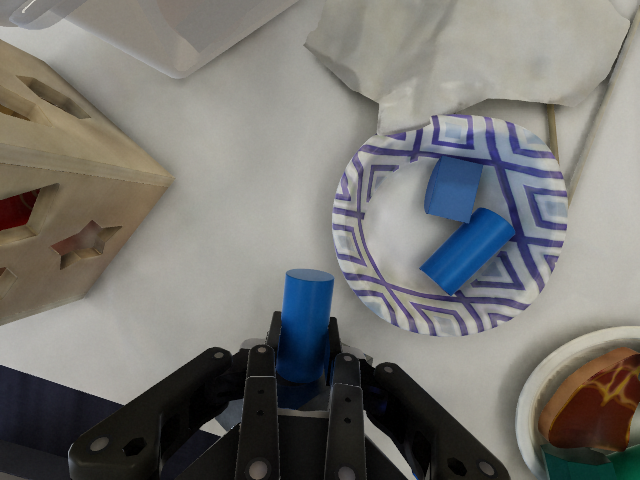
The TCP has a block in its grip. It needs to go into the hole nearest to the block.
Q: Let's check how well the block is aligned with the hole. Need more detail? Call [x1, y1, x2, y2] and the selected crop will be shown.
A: [240, 260, 400, 420]
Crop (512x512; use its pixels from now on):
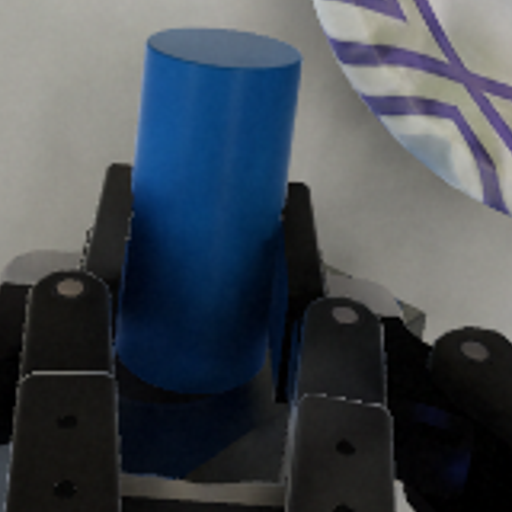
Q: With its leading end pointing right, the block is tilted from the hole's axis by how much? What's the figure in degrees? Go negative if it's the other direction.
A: +1
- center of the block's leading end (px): (191, 346)
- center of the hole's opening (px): (161, 353)
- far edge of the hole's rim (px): (167, 311)
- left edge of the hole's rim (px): (84, 345)
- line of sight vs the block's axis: 58°
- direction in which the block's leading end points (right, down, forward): [-0.11, 0.99, 0.12]
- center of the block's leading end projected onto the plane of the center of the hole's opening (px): (190, 358)
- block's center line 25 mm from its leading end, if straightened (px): (206, 224)
